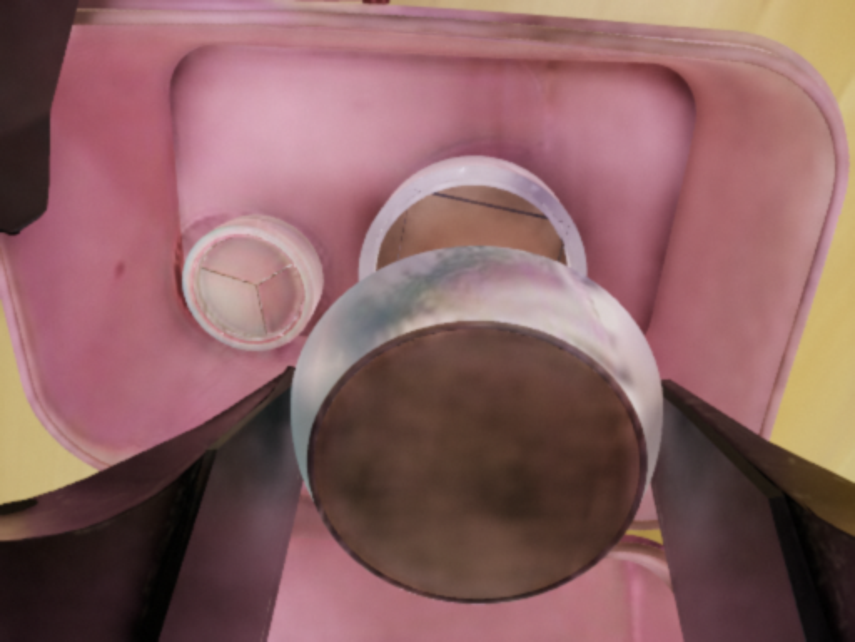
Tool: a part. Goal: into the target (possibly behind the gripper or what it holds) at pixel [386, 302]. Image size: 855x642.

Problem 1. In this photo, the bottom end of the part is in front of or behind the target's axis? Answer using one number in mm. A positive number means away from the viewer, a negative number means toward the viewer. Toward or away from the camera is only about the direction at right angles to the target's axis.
14.1

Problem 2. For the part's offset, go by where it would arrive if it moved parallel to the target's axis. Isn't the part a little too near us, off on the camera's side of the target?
No

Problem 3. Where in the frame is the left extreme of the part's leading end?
(289, 395)

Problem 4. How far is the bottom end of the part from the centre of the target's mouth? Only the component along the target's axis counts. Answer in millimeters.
23.2 mm

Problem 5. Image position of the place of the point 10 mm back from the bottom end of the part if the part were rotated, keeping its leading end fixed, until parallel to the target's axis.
(472, 452)

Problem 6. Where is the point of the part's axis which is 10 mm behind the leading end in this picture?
(473, 452)

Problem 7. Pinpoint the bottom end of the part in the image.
(473, 424)

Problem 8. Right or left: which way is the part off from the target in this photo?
It's off to the right.

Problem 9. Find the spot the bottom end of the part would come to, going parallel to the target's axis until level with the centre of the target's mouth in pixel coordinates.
(473, 372)
